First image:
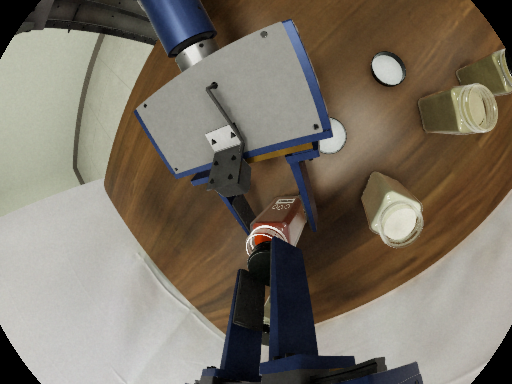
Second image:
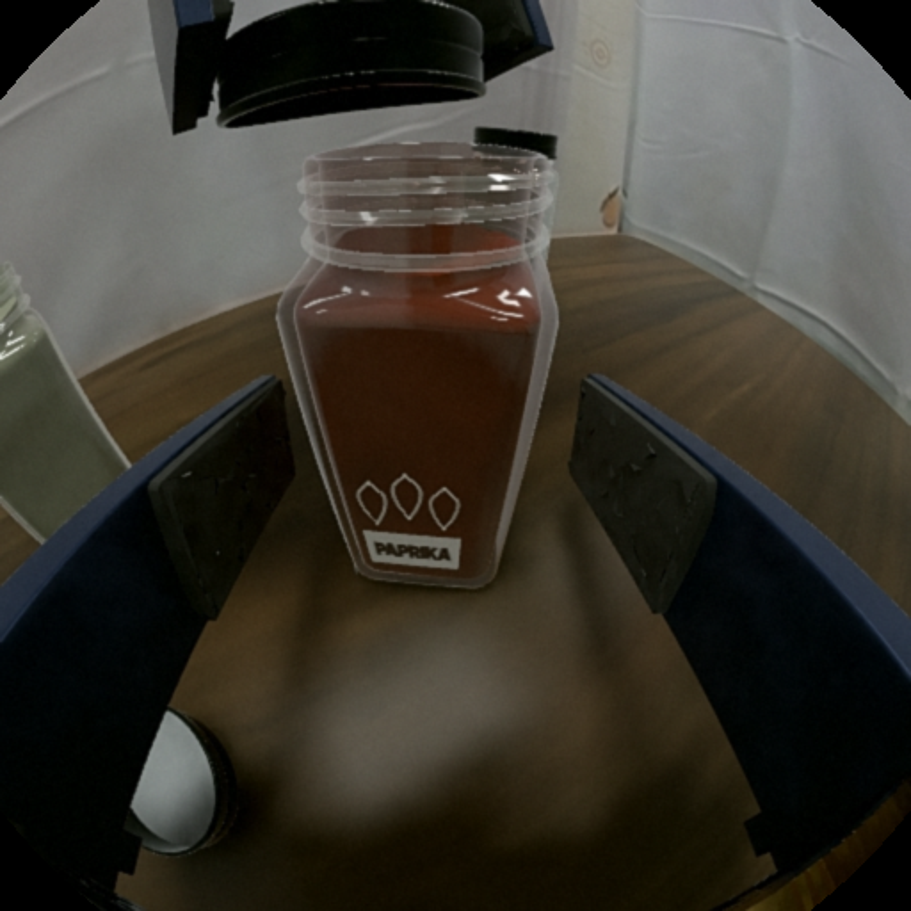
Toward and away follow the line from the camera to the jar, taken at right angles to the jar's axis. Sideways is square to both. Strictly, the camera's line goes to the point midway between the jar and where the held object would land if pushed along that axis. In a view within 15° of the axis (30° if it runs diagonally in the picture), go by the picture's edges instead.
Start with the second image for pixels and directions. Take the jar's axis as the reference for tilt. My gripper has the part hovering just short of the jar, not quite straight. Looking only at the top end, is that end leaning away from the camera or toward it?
Away from the camera.

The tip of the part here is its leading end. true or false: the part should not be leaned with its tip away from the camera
false

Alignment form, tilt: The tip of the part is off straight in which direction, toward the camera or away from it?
The tip is off straight by 2° toward the camera.

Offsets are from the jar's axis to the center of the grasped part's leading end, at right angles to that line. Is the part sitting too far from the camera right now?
Yes

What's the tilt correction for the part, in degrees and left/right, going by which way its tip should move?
2° left

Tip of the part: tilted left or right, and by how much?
Right by 2°

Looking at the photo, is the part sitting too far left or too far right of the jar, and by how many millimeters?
Too far left, 11.1 mm

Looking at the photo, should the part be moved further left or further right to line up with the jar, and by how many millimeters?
Further right, 11.1 mm

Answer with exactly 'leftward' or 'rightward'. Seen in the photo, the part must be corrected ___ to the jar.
rightward
